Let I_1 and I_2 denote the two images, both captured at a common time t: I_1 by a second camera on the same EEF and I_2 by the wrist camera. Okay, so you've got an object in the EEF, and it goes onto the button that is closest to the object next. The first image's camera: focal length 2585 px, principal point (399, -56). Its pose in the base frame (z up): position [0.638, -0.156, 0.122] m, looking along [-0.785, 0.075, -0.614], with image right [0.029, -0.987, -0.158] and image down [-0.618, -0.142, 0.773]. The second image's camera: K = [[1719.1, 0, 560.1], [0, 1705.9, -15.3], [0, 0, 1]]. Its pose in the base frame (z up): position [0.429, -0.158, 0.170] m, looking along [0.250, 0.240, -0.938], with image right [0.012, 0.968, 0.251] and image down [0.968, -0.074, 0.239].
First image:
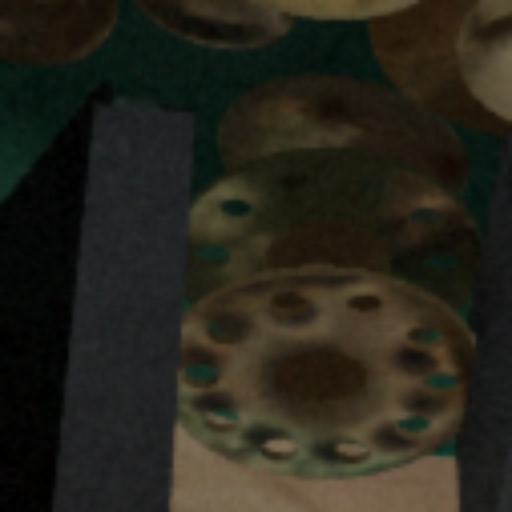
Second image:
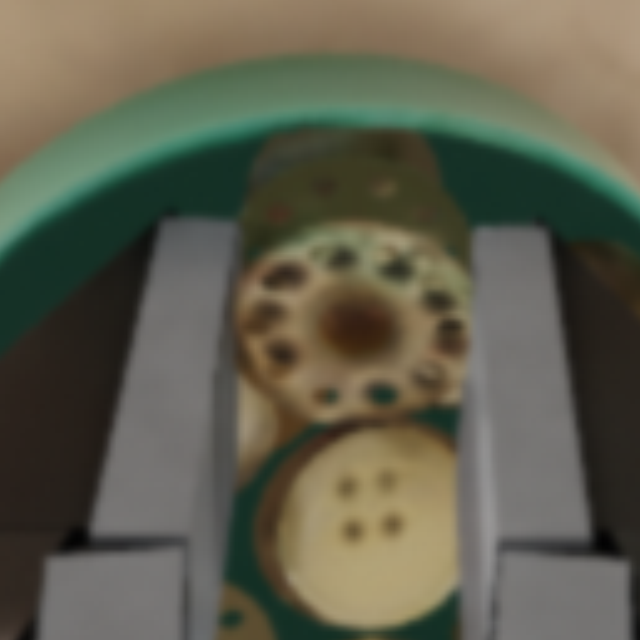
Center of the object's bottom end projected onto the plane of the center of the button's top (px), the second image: (341, 219)
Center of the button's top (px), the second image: (345, 200)
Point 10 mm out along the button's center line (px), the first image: (314, 292)
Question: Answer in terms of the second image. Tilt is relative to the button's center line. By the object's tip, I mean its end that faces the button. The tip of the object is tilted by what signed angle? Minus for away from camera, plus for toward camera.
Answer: +9°
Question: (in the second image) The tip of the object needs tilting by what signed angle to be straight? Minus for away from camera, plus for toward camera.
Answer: -9°
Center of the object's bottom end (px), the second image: (353, 253)
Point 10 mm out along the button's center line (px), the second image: (361, 242)
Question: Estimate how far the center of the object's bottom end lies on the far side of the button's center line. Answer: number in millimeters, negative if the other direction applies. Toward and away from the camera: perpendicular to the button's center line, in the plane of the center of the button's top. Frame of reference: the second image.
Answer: 1.6
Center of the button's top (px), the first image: (340, 170)
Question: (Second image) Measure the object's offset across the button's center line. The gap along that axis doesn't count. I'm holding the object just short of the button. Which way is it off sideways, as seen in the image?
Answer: Left.
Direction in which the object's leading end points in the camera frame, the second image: [-0.08, -0.44, 0.89]
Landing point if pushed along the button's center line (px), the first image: (347, 157)
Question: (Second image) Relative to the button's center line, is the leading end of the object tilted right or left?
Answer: Right
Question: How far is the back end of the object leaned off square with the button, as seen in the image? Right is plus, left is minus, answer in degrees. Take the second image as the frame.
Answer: -13°
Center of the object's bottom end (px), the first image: (327, 252)
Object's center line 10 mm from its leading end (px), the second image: (350, 324)
